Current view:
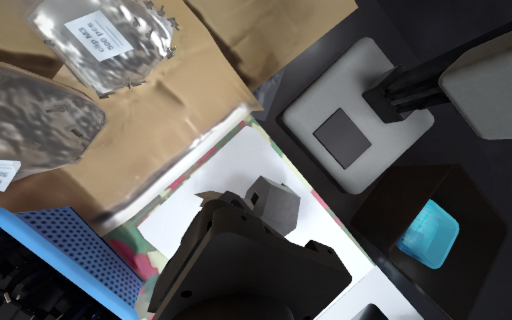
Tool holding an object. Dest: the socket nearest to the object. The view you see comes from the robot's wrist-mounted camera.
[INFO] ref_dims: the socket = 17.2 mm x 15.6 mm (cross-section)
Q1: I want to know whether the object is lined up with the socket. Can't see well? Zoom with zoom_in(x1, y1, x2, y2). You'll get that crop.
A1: zoom_in(200, 160, 300, 260)
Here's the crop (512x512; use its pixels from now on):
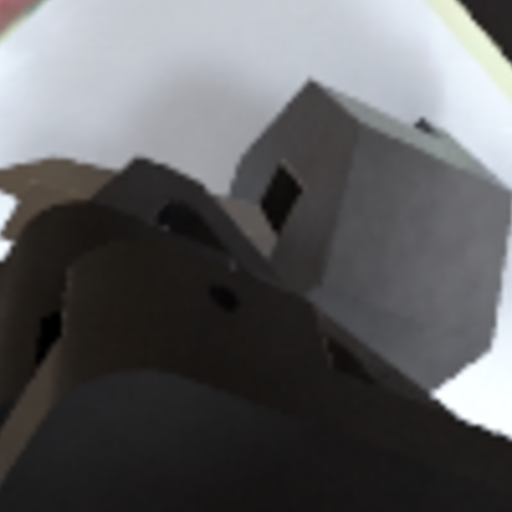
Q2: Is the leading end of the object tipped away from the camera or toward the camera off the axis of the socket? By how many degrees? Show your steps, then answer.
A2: If it were straight, the object would be seen about 66° from end-on
It's seen about 53° from end-on
Its back end leans 66 - 53 = 13° toward the camera, so its leading end points away from the camera
Answer: Away, 13 deg
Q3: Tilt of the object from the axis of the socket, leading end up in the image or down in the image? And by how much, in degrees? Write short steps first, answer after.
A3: Leading end at [253, 245]
50 mm back along its center line: [18, 195]
If it were straight, that would be at [15, 154]
The difference has a component of 34.7 px down in the image
At about 6.02 px/mm, that's 34.7 / 6.02 = 5.8 mm
Its back end leans asin(5.8 / 50) = 7° that way, so its leading end points up in the image
Answer: Up, 7 deg
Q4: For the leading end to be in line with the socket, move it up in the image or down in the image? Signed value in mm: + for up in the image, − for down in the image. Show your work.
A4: Leading end at [253, 245], socket at [272, 211]
Gap along the axis ≈ 2.5 mm
Pushed straight in, it lands at [264, 249]
Its miss has a component of 38.1 px down in the image
Scale that way ≈ 5.11 px/mm
Offset = 38.1 / 5.11 = 7.5 mm
Answer: 7.5
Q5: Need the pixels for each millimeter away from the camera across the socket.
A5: 2.0
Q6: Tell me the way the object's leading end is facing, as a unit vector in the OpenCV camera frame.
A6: [0.76, 0.32, 0.56]
